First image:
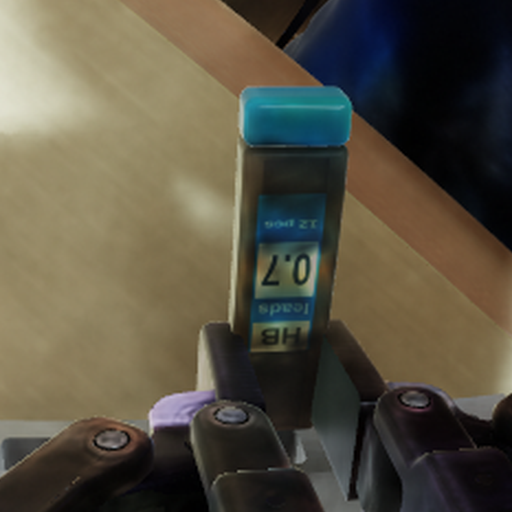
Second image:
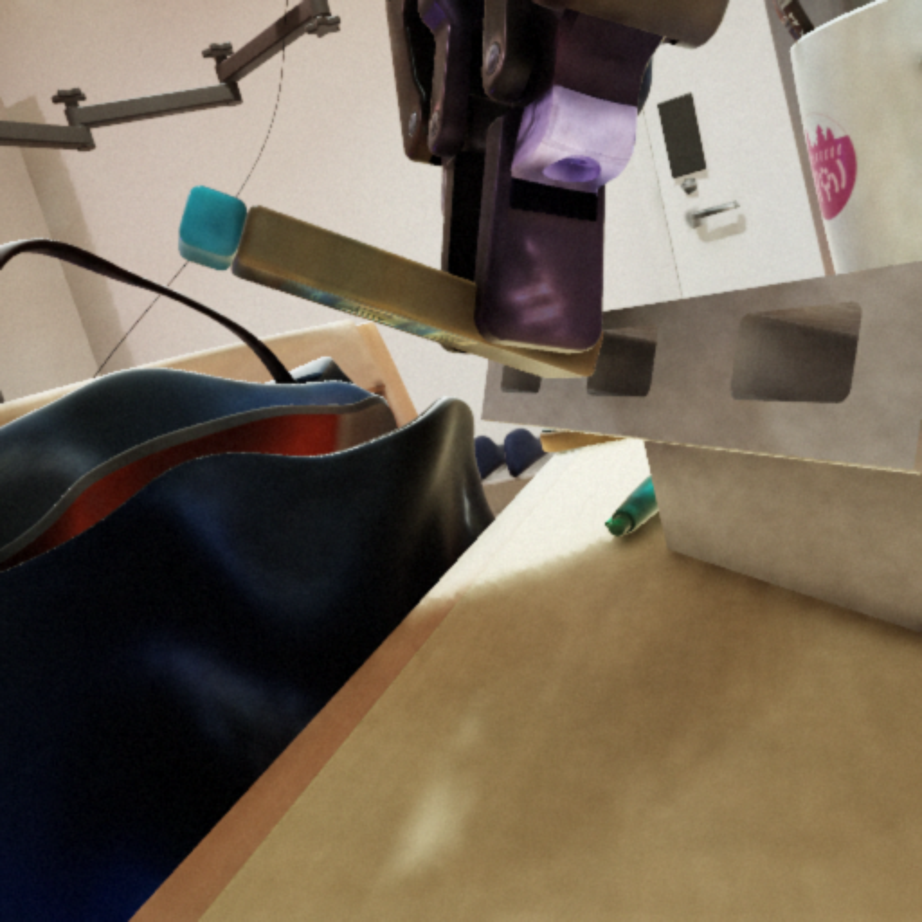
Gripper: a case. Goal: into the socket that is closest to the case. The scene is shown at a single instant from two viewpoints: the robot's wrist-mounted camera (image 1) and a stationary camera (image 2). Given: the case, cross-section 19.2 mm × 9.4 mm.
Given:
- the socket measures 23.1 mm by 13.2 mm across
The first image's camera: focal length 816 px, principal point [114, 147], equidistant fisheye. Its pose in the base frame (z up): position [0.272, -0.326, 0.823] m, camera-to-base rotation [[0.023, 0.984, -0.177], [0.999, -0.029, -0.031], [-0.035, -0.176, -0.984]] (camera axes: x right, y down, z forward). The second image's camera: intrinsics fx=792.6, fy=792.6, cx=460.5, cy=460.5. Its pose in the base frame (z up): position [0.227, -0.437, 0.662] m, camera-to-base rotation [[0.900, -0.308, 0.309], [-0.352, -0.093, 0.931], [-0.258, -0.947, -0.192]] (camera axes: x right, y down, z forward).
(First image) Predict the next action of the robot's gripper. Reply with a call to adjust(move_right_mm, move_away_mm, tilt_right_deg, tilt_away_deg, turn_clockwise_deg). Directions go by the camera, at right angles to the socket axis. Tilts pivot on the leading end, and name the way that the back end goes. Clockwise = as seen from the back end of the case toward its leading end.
adjust(-3.3, -0.4, -3, 8, 1)
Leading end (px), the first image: [267, 420]
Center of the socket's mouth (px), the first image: [251, 449]
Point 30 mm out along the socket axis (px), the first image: [256, 329]
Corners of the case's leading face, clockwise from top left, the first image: [221, 408], [306, 404], [314, 431], [225, 436]
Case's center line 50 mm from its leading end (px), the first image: [287, 216]
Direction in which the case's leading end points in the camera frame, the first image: [0.02, 0.93, 0.38]
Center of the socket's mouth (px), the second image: [619, 362]
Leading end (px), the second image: [576, 356]
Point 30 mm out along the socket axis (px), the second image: [476, 338]
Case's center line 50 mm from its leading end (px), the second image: [328, 270]
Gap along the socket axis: 7.6 mm
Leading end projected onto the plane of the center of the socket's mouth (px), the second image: [610, 361]
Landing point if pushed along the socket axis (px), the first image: [265, 448]
